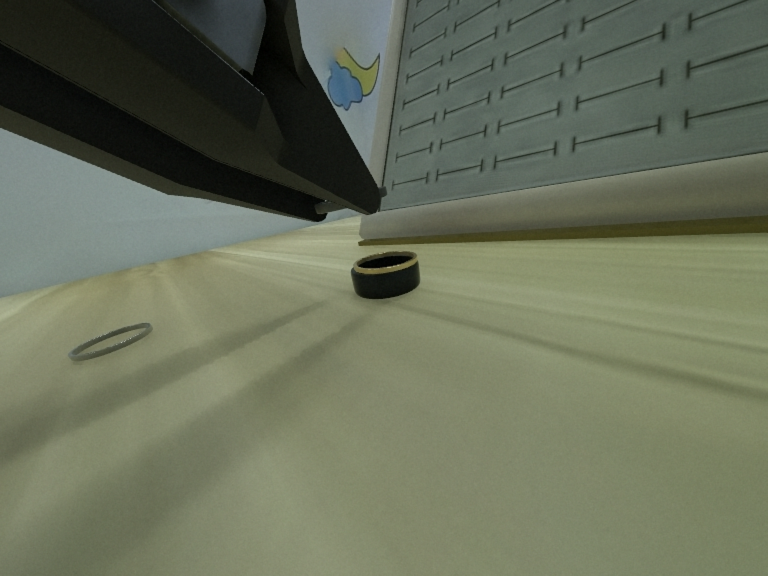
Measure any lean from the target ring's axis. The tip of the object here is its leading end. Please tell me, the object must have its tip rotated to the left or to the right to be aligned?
To the left.

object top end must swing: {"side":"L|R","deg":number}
{"side":"R","deg":5}

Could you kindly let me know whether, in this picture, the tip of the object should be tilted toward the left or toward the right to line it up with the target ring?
The tip should be tilted toward the left.

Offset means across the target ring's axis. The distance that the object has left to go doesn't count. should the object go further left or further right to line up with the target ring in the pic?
further right

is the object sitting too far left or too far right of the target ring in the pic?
too far left

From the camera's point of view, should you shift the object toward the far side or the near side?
The far side

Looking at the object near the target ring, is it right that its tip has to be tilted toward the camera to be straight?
Yes

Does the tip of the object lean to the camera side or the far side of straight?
It leans to the far side, by 3°.
